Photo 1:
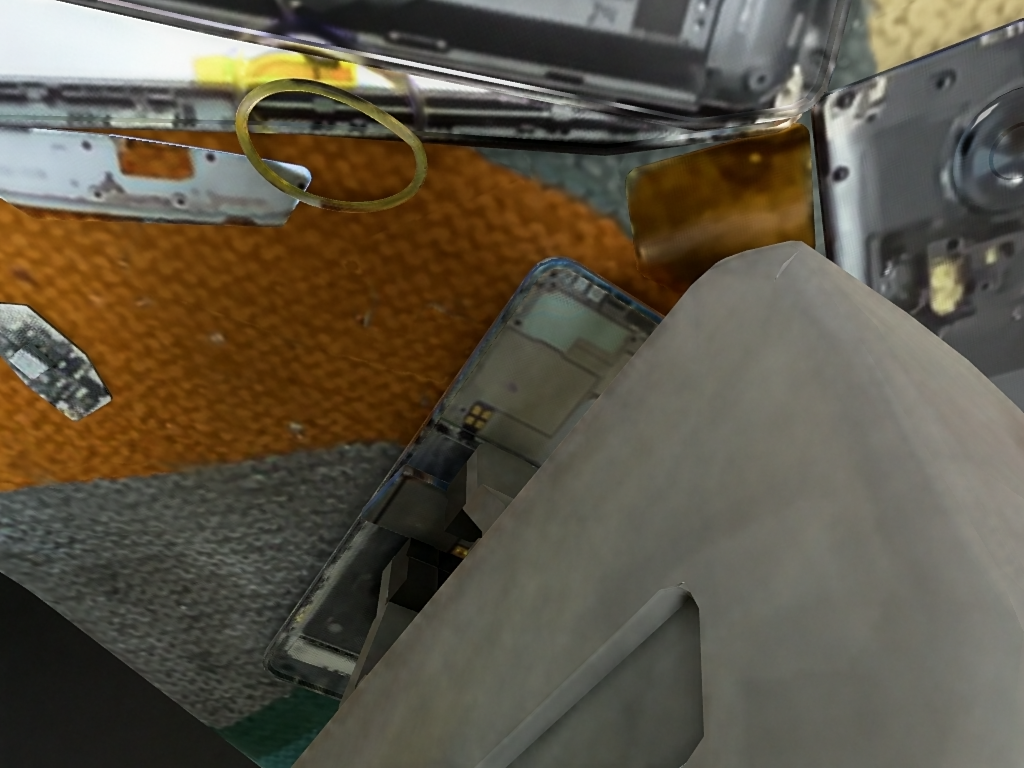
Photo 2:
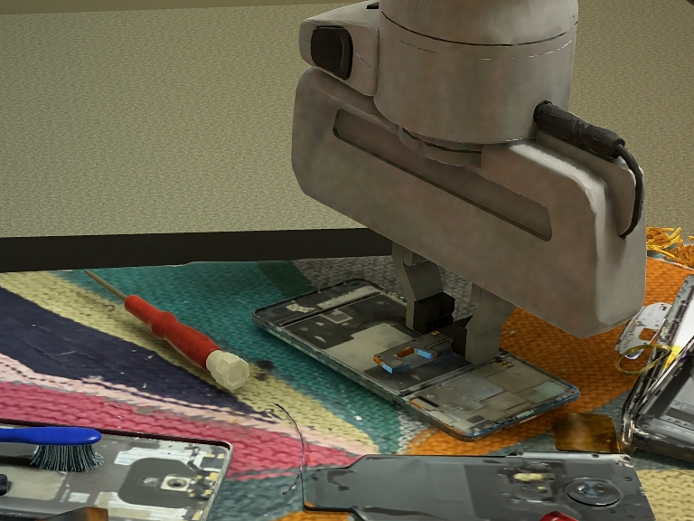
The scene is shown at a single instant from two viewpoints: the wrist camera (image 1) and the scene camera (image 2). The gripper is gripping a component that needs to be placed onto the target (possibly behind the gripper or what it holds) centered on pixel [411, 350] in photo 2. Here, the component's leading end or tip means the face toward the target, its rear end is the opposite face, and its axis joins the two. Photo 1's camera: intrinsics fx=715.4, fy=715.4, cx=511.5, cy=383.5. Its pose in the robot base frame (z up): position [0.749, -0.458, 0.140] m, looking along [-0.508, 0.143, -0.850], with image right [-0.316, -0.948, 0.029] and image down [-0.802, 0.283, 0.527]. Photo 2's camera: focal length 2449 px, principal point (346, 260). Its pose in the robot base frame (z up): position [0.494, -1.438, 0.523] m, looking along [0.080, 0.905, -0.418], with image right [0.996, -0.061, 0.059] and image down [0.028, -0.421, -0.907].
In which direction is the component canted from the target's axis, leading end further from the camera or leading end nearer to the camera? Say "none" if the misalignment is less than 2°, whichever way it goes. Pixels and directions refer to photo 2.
none
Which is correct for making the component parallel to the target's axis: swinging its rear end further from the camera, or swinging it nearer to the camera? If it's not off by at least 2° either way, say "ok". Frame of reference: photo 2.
ok
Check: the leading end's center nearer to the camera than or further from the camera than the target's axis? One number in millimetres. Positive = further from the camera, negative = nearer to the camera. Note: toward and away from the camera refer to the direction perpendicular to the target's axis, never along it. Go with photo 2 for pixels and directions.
-1
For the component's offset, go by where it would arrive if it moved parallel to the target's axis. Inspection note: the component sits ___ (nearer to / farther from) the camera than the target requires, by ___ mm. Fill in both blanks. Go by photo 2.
Nearer to, 1 mm
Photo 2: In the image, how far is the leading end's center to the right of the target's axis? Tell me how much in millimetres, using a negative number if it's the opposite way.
10
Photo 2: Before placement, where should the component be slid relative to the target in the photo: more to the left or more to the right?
It should be slid more to the left.
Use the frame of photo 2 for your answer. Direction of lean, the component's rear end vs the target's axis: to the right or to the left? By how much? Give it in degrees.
left, 1°
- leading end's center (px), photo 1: (498, 537)
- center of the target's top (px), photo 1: (501, 557)
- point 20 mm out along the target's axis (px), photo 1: (502, 619)
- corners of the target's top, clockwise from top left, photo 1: (550, 248), (818, 416), (471, 748), (248, 670)
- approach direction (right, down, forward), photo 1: [-0.03, -0.53, 0.85]
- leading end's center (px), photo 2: (433, 347)
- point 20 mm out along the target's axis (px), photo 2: (414, 312)
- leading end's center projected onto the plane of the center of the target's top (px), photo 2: (433, 353)
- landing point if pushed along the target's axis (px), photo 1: (497, 528)
